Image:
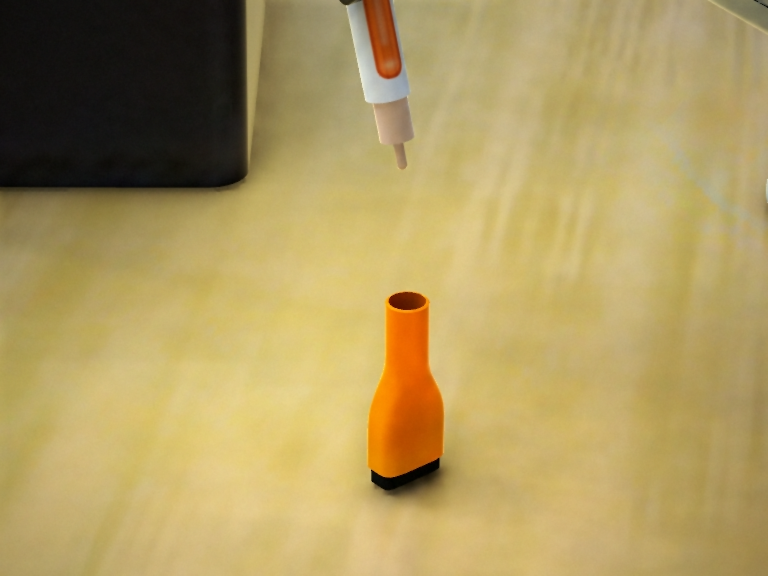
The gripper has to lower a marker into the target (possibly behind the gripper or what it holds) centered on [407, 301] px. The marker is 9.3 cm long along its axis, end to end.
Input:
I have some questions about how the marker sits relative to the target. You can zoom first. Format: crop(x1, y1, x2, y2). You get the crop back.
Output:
crop(240, 0, 610, 370)
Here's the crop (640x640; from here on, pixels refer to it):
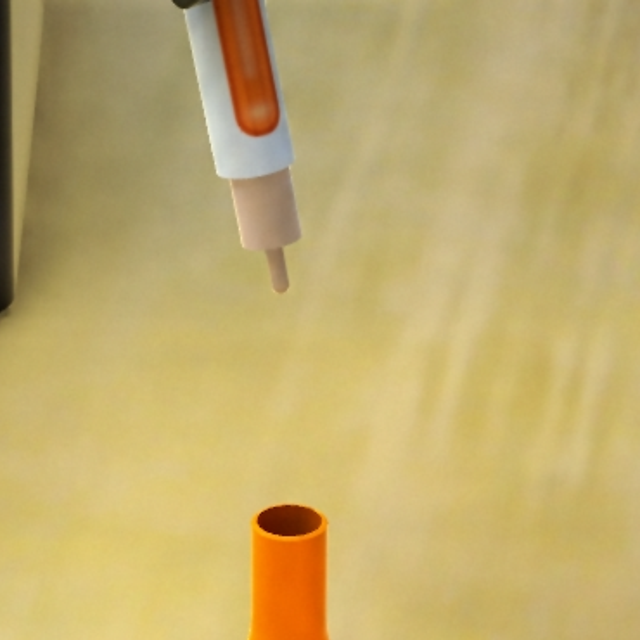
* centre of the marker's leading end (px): [282, 293]
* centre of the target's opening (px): [289, 520]
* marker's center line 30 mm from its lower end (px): [241, 74]
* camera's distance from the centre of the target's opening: 64.3 cm
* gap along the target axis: 35.3 mm
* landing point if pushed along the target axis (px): [280, 530]
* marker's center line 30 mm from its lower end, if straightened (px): [284, 81]

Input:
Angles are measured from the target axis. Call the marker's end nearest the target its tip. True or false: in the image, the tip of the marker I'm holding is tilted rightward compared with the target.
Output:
True

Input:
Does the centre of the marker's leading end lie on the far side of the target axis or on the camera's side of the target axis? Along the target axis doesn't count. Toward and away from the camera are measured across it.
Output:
camera's side

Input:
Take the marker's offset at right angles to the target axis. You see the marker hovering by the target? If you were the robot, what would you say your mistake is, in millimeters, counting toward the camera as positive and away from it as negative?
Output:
+2.8 mm

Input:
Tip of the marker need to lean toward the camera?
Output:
No
